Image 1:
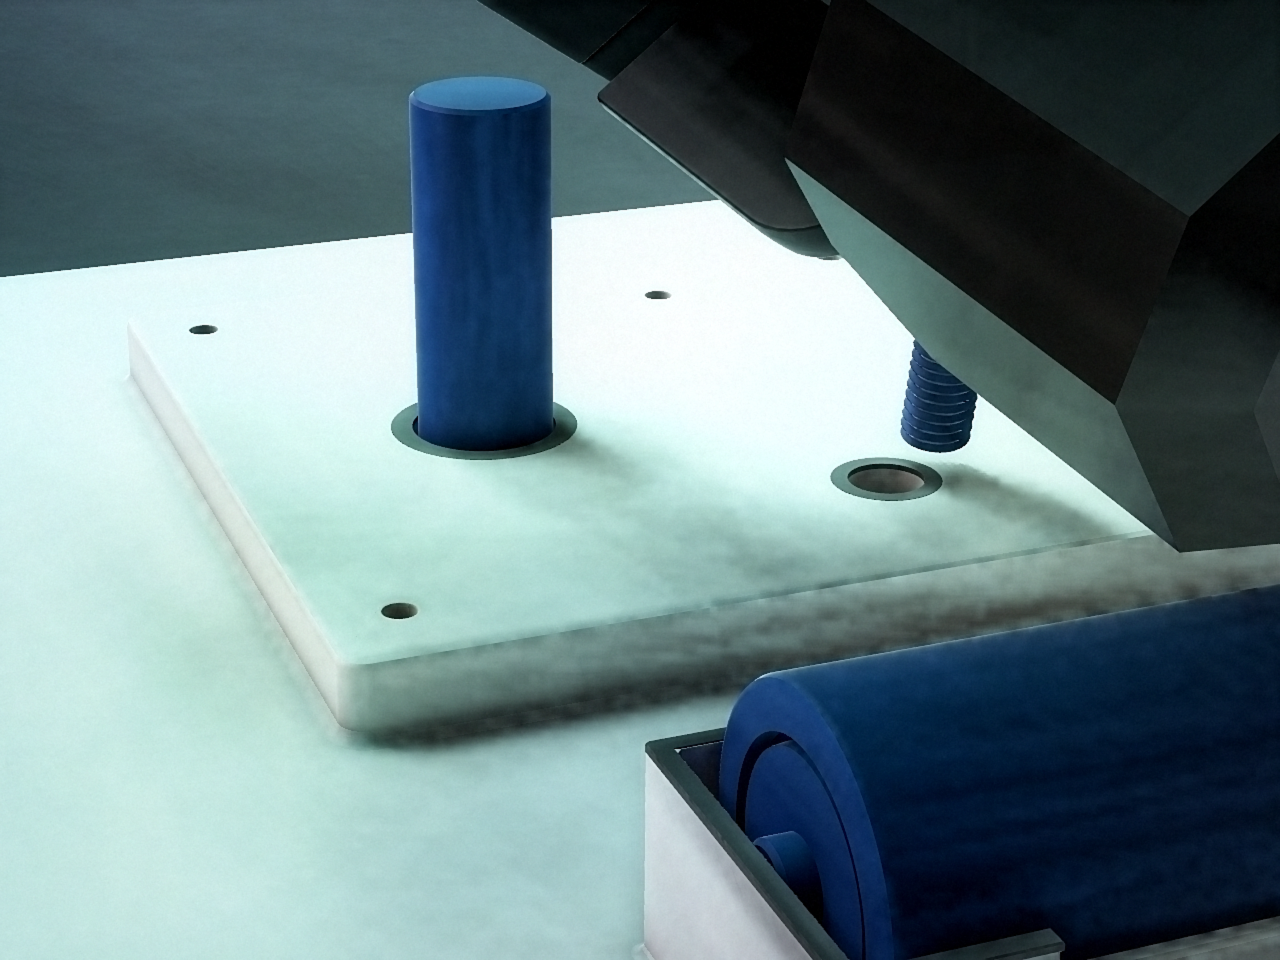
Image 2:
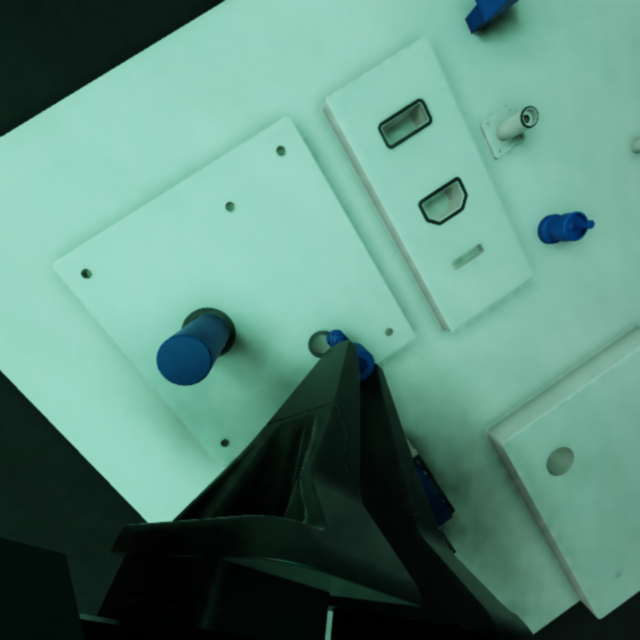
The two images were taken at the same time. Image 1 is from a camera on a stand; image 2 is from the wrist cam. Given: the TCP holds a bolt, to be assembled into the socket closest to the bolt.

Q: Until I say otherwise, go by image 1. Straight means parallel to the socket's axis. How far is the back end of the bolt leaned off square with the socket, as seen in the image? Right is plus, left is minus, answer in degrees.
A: 6°
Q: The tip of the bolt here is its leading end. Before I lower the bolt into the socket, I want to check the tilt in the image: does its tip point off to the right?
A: No
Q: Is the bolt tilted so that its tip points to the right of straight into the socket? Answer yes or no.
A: no
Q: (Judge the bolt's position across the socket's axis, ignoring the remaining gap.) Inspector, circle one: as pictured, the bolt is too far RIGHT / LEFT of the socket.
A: Right
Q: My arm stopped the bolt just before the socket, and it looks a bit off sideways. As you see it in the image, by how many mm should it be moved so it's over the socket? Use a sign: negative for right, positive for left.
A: +5.2 mm
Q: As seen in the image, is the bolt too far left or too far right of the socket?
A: Too far right
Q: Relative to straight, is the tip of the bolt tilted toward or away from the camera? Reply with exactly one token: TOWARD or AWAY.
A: AWAY
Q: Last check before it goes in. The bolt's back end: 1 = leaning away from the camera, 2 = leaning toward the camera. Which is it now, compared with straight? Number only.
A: 2
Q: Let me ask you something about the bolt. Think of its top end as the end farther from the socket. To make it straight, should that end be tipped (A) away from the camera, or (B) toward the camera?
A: A
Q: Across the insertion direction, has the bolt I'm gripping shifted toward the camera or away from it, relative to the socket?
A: It has shifted away from the camera.
